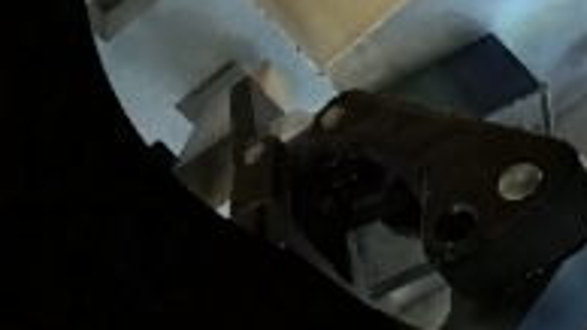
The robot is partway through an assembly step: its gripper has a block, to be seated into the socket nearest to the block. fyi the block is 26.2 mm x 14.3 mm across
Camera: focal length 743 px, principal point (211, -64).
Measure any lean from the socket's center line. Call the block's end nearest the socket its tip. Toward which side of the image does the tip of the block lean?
Right
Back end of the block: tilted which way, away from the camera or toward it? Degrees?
Toward the camera, 21.9°
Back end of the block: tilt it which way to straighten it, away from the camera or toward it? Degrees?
Away from the camera, 21.9°
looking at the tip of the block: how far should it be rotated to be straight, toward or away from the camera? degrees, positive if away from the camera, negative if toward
-21.9°
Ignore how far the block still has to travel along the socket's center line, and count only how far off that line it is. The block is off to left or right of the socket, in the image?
Right
